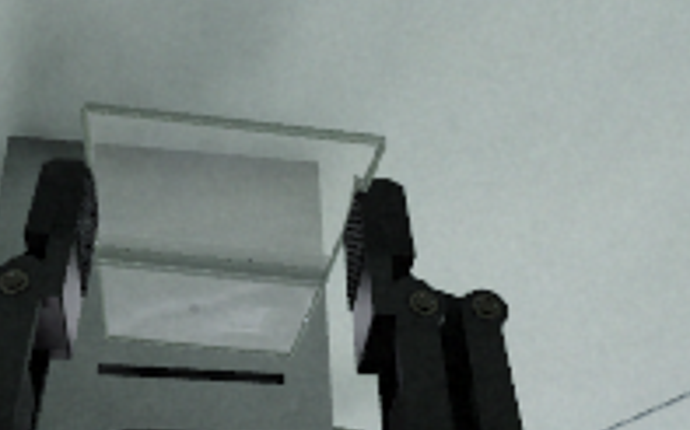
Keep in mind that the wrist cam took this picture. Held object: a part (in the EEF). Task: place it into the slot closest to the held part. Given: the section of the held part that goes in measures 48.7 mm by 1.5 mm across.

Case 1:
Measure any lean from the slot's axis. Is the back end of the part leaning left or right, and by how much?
Left, 2.2°
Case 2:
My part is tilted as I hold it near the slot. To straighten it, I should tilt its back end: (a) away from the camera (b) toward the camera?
a
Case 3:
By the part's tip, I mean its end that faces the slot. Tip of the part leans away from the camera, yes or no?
Yes
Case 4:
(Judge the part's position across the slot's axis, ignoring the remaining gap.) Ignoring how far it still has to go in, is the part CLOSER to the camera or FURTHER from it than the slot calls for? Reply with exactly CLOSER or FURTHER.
FURTHER
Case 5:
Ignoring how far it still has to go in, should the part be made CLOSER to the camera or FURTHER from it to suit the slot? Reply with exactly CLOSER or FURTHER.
CLOSER
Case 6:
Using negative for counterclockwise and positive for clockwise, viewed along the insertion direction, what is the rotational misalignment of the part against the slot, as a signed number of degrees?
+3.7°
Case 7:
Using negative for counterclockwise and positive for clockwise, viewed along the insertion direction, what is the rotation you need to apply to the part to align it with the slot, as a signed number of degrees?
-3.7°
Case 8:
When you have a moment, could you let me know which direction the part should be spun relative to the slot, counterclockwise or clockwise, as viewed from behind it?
Counterclockwise
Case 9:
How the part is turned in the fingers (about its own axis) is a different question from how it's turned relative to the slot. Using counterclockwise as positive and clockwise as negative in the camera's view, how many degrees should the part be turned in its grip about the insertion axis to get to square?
+2.1°
